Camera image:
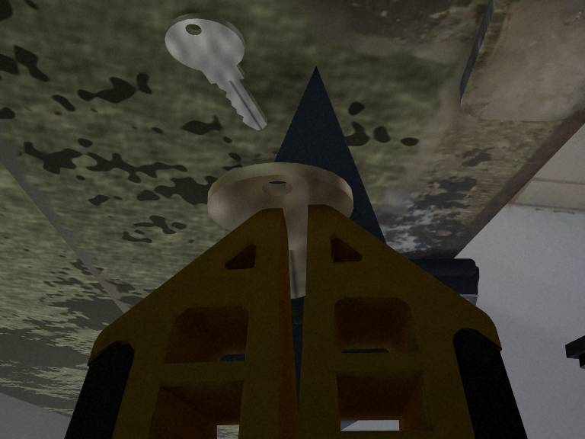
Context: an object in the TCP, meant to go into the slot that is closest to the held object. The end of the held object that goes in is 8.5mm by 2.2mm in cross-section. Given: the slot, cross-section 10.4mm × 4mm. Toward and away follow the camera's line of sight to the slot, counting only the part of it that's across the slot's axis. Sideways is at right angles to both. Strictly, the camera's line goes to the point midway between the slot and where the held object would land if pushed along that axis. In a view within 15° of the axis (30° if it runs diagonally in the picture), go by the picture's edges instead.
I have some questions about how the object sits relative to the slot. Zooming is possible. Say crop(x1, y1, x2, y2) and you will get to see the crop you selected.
crop(250, 230, 360, 340)
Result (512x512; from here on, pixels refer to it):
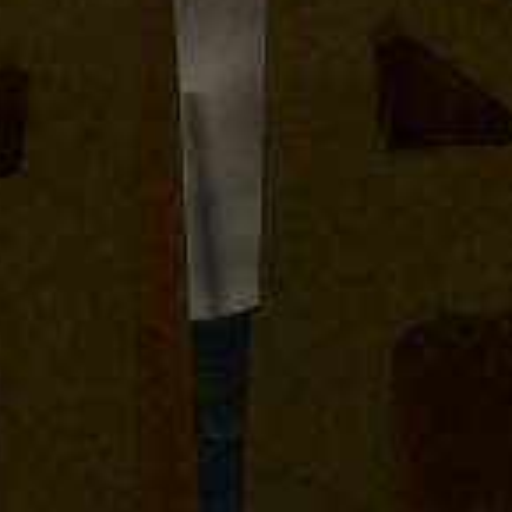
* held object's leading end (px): (205, 298)
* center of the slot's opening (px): (267, 405)
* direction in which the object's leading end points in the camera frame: [0.05, 0.43, 0.90]
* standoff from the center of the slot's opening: 18.3 mm
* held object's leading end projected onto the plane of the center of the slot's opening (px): (255, 394)
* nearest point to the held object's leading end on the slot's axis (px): (218, 311)
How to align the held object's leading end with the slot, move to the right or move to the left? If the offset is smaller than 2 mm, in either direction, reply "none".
none
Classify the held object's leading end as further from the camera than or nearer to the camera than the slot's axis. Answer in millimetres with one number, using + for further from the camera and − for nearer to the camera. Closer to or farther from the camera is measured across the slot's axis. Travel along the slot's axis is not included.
0.9
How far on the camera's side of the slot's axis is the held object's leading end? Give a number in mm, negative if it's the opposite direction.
-0.9
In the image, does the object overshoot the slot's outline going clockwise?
No.
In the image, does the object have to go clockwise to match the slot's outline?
Yes.
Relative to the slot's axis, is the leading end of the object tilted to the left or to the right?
left
